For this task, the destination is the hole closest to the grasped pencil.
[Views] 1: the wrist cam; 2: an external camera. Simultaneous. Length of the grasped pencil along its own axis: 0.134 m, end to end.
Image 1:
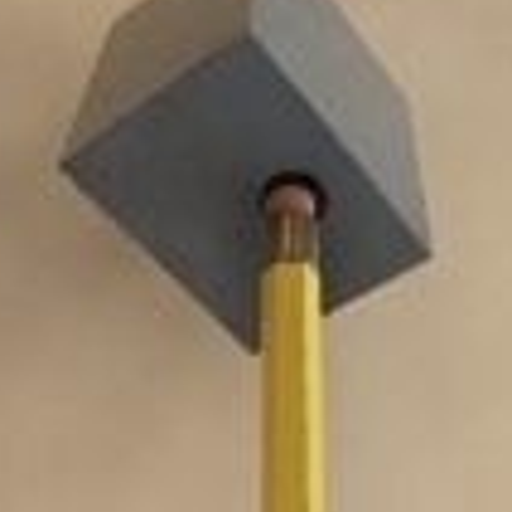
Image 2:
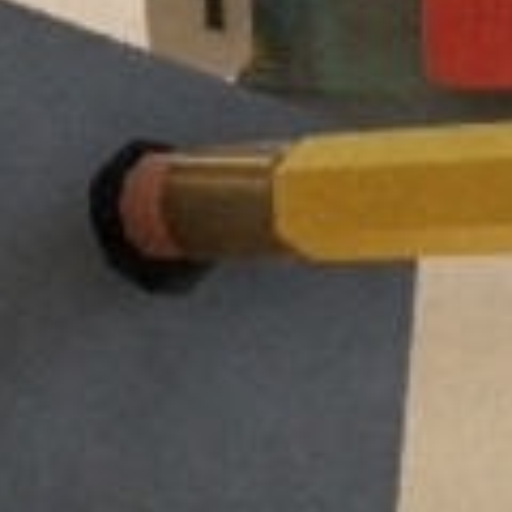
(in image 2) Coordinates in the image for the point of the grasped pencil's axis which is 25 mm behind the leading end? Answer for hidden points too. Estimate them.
(442,192)
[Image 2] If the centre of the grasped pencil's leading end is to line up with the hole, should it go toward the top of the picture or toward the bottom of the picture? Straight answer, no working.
down
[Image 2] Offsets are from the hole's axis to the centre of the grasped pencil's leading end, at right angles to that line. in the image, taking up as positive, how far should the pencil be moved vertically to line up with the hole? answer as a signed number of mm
-1 mm
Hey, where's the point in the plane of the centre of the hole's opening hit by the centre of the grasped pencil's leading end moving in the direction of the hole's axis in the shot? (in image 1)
(290,195)
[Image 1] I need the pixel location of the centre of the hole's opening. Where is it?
(293,200)
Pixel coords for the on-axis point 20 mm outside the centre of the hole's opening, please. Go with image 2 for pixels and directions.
(330,130)
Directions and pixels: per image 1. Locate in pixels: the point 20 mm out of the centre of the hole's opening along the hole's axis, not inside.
(291,281)
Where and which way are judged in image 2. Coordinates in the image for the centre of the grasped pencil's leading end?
(155,206)
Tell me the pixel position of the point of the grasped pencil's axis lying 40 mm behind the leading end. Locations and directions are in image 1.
(291,442)
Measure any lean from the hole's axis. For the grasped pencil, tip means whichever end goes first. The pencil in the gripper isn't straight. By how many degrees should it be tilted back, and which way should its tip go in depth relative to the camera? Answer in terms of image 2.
5°, tip away from the camera
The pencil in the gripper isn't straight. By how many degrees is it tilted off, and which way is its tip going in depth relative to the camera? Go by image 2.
5°, tip toward the camera
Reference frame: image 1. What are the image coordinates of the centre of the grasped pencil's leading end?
(290,200)
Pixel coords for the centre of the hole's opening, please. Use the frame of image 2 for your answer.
(158,217)
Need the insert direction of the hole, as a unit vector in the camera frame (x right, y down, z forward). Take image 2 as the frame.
[-0.60, 0.35, 0.72]
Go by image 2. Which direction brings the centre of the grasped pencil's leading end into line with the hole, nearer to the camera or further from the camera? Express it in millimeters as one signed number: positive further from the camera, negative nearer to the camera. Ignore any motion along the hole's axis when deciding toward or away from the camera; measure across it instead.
1
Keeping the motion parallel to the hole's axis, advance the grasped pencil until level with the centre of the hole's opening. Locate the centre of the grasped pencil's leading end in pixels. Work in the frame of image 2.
(147,210)
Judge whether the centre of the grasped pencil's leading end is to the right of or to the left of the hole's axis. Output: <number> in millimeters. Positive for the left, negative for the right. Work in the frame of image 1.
0
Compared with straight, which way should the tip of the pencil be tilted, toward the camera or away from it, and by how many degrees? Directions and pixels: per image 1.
Away from the camera, 17°
